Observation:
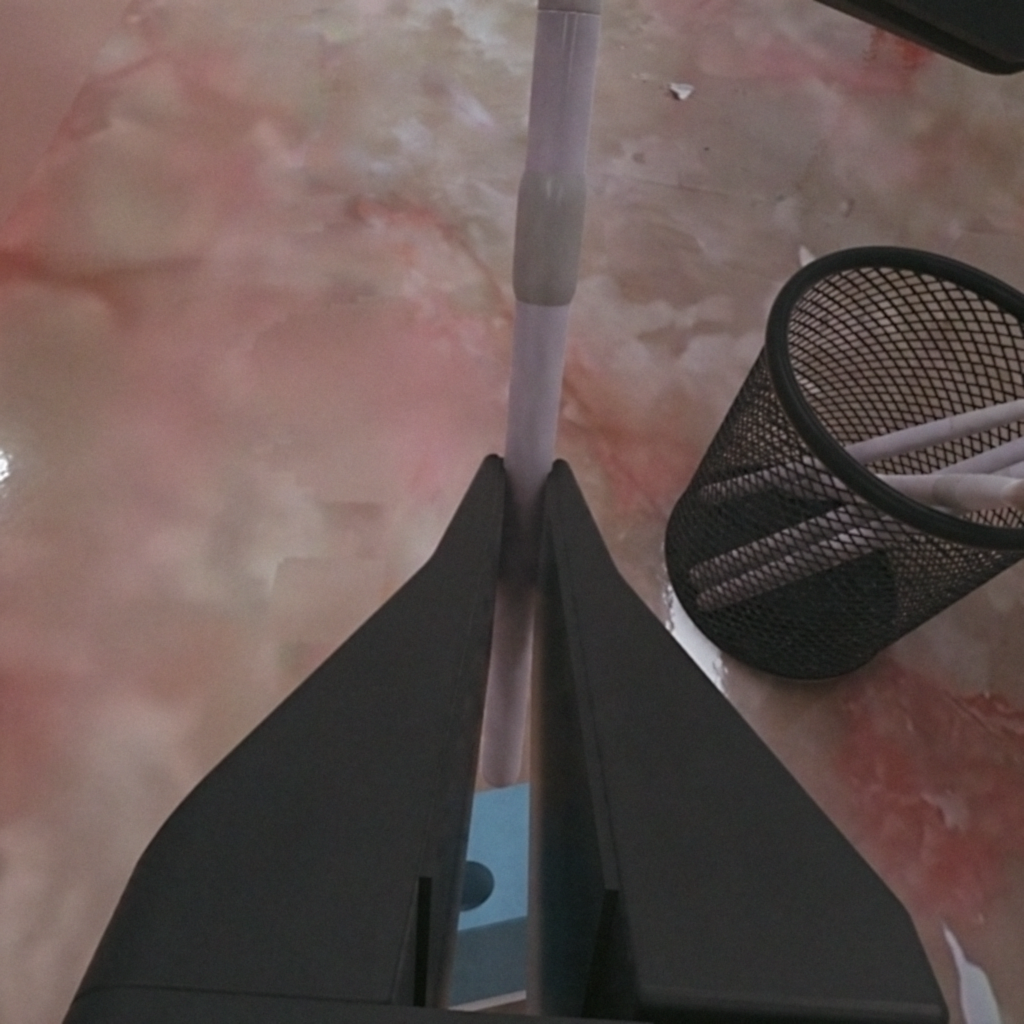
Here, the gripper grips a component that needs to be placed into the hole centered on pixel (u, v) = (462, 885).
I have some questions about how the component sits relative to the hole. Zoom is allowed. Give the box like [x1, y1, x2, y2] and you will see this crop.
[370, 580, 760, 970]
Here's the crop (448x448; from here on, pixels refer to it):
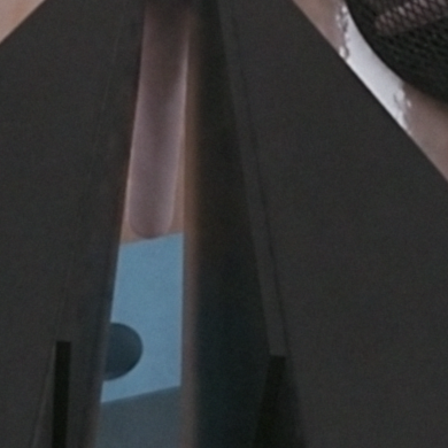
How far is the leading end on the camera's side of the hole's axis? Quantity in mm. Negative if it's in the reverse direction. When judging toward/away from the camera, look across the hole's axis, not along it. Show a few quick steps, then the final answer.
Leading end at [147, 233], hole at [106, 350]
Gap along the axis ≈ 27.7 mm
Pushed straight in, it lands at [165, 373]
Its miss has a component of 33.0 px toward the camera
Scale that way ≈ 5.2 px/mm
Offset = 33.0 / 5.2 = 6.3 mm
So: 6.3
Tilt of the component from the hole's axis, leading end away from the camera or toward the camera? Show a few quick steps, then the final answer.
If it were straight, the component would be seen about 48° from end-on
It's seen about 47° from end-on
Its rear end leans 48 - 47 = 1° toward the camera, so its leading end points away from the camera
So: Away
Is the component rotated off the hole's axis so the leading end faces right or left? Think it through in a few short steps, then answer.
Leading end at [147, 233]
30 mm back along its center line: [164, 55]
If it were straight, that would be at [124, 54]
The difference has a component of 38.9 px right
At about 7.79 px/mm, that's 38.9 / 7.79 = 5.0 mm
Its rear end leans asin(5.0 / 30) = 10° that way, so its leading end points left
So: Left
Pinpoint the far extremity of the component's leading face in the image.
[145, 220]
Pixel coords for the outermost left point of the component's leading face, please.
[128, 234]
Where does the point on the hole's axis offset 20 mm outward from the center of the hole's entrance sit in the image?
[91, 253]
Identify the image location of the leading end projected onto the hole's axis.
[84, 213]
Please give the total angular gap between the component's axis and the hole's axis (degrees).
10 degrees
